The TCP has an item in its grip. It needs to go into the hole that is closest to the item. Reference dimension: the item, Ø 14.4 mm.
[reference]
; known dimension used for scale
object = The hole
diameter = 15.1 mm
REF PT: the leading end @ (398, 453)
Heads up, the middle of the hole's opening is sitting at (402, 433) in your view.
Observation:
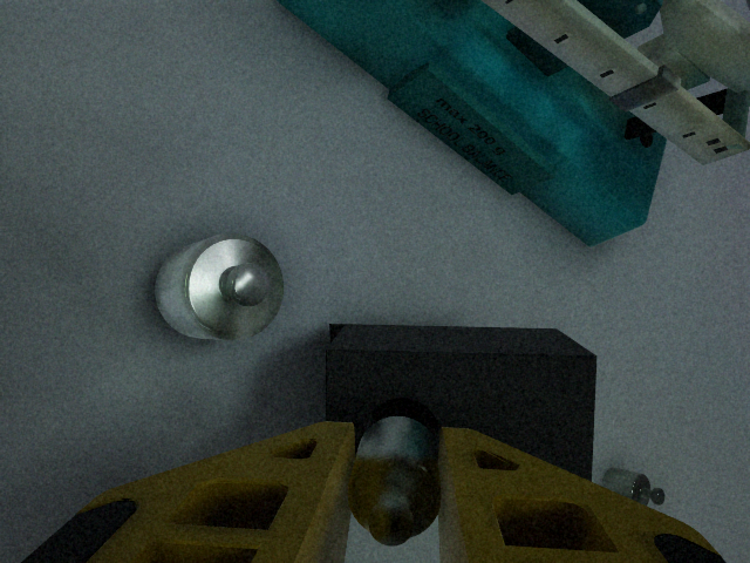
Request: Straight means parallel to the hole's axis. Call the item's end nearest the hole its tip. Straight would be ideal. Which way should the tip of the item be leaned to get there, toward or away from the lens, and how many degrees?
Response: Away from the lens, 5°

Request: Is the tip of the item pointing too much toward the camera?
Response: Yes

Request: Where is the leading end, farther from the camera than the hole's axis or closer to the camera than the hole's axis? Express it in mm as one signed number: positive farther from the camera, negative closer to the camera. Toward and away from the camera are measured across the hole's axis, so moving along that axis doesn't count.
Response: -2.6

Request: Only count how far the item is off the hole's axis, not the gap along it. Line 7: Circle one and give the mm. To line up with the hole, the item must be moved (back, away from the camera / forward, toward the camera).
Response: Back, away from the camera, 2.6 mm

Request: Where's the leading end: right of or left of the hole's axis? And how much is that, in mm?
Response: left, 0.4 mm

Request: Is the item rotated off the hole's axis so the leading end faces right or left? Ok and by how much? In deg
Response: right, 1°
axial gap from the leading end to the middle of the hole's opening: 17.6 mm
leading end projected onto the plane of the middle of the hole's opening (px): (401, 421)
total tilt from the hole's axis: 5°
